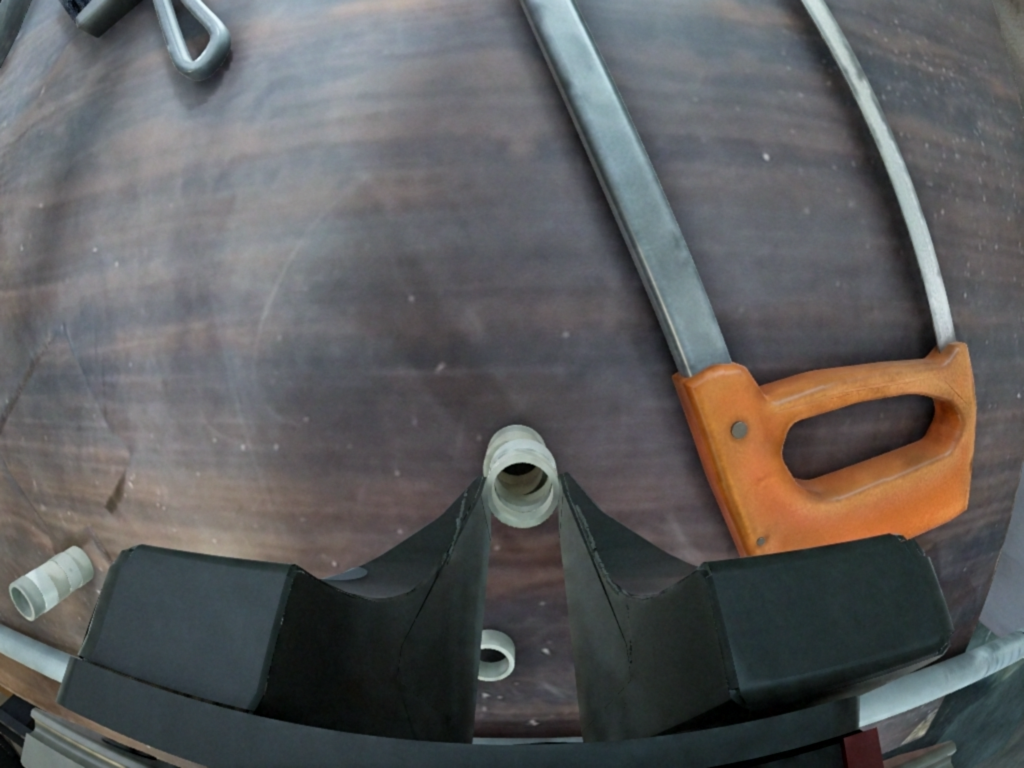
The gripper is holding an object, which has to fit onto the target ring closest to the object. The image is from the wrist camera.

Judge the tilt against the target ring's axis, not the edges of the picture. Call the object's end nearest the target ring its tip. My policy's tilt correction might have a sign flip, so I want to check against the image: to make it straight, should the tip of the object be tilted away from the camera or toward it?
The tip should be tilted toward the camera.

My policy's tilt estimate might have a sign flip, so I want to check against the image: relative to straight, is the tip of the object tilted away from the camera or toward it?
The tip is tilted away from the camera.
